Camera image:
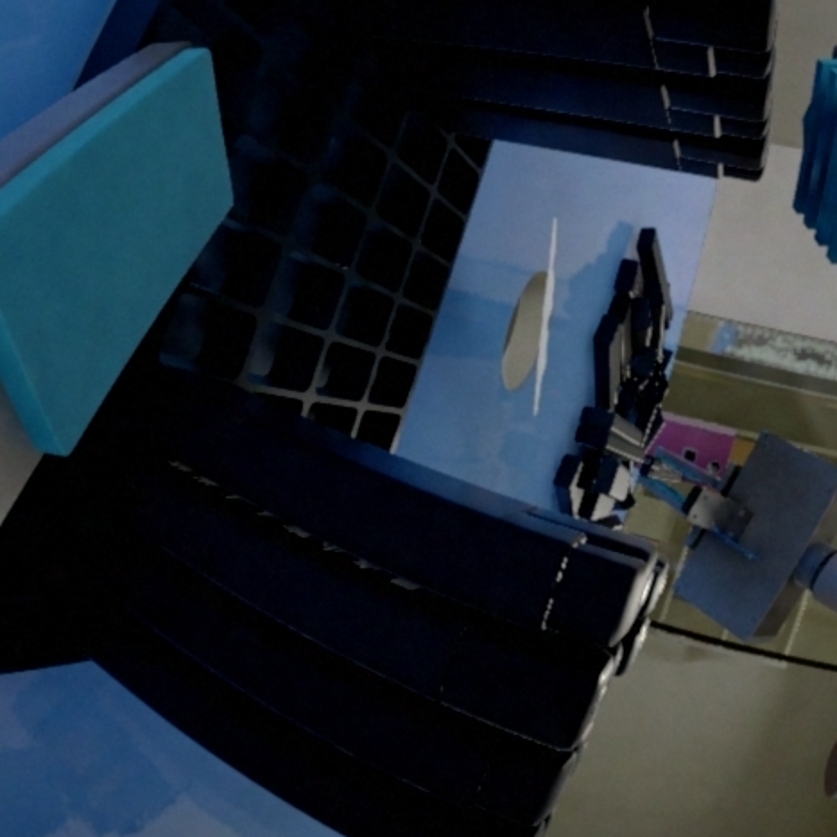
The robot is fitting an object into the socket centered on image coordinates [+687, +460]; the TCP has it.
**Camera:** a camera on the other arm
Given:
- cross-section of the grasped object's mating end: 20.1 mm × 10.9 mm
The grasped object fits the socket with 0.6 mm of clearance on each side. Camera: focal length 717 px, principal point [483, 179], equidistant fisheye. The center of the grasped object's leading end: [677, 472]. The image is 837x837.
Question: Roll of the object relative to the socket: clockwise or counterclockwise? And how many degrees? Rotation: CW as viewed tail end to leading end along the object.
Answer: Clockwise, 1.3 degrees
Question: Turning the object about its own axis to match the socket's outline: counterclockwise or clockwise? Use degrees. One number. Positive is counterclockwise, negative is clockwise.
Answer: +1.3
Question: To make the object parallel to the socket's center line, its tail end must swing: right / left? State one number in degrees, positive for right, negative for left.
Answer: +14.2
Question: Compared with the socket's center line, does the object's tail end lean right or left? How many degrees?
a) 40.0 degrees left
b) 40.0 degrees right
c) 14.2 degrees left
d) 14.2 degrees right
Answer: c
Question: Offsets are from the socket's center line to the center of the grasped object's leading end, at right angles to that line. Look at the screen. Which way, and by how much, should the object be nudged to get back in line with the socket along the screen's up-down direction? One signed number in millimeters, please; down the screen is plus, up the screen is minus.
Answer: -10.0 mm
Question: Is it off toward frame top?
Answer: No
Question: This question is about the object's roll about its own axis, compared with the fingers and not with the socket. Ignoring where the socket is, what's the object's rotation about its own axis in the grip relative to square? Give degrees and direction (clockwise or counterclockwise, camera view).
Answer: 10.5° counterclockwise
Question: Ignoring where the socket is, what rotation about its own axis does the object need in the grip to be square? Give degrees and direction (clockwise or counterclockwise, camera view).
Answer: 10.5° clockwise
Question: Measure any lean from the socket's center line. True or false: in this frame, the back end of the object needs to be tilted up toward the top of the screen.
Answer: False
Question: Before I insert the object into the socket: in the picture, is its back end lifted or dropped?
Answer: Lifted
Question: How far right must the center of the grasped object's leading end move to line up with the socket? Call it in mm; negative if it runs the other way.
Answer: +8.9
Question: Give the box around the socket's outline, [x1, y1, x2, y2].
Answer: [678, 448, 697, 472]
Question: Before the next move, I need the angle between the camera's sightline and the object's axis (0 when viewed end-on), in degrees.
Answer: 20.8 degrees
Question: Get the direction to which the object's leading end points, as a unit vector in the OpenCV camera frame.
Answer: [0.58, 0.41, 0.71]
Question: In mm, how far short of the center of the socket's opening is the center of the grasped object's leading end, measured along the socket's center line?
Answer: Can't tell exactly when looking along the axis: roughly 0 to 55 mm. A side view would settle it.
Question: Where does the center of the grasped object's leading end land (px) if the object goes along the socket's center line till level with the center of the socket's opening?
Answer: [678, 471]
